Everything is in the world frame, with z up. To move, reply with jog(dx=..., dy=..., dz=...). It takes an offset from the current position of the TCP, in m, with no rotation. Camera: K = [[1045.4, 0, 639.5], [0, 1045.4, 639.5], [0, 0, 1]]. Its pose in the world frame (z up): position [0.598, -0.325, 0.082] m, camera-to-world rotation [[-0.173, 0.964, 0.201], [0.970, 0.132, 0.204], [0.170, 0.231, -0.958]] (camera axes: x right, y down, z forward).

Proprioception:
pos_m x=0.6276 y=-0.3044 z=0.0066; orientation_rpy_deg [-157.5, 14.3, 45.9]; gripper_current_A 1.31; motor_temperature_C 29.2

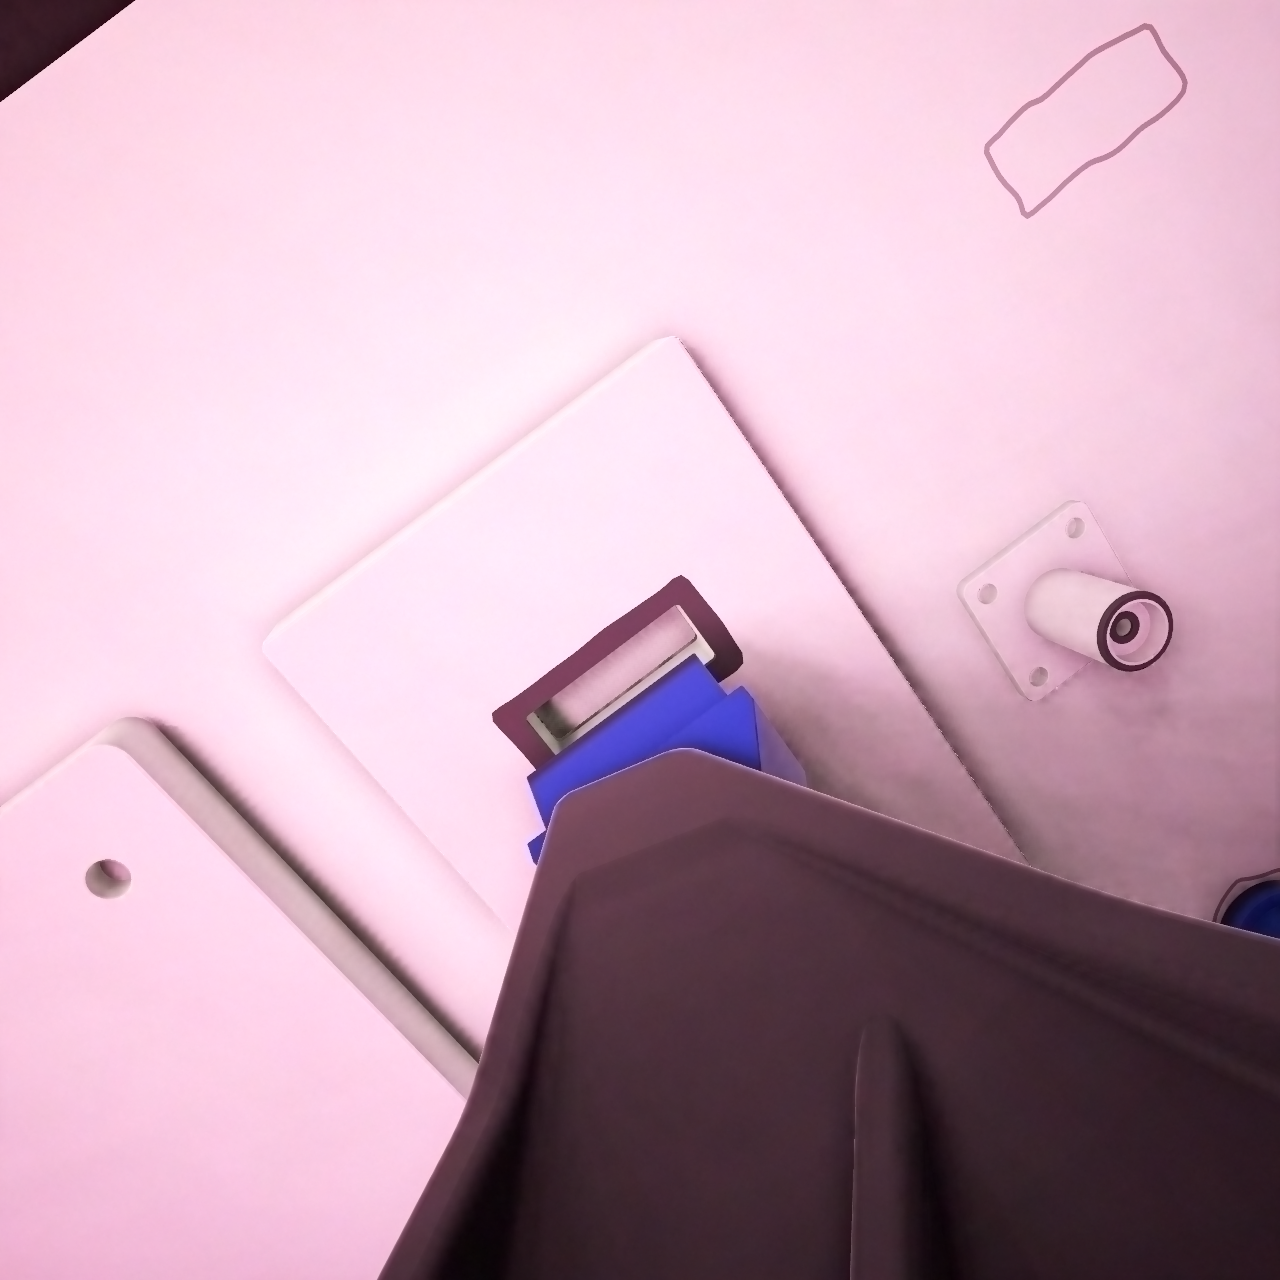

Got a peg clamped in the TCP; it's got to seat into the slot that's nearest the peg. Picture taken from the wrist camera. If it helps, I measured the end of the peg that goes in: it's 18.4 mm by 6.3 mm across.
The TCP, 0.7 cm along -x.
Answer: jog(dx=-0.0070, dy=0.0000, dz=0.0000)
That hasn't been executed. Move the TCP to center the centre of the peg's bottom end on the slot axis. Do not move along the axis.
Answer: jog(dx=-0.0010, dy=0.0013, dz=0.0000)
